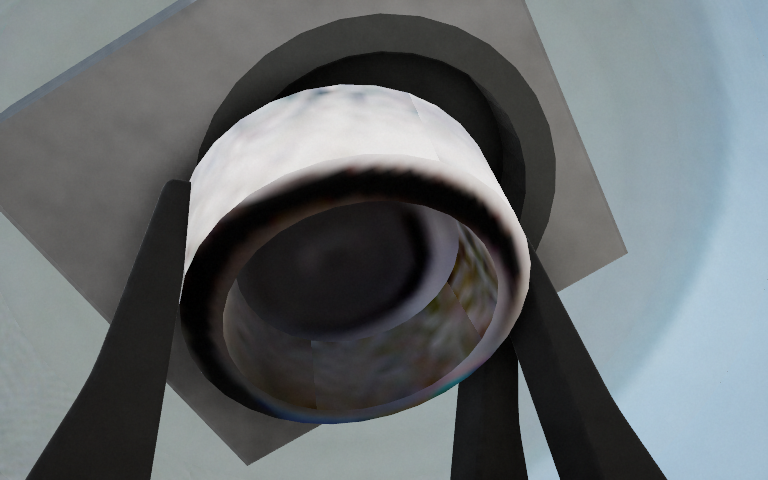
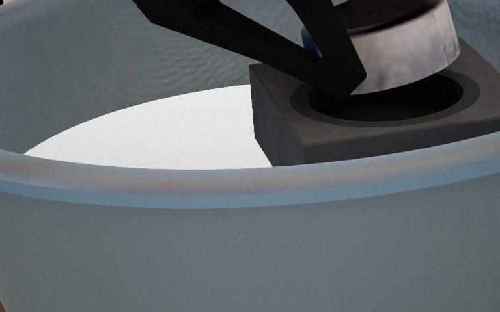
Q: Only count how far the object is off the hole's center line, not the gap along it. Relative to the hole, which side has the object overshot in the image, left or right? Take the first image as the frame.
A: Left

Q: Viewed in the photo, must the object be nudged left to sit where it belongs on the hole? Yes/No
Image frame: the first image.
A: No

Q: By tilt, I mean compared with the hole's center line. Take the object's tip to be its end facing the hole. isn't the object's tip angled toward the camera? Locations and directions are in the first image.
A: yes

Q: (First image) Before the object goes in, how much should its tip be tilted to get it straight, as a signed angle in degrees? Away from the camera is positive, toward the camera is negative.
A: +10°
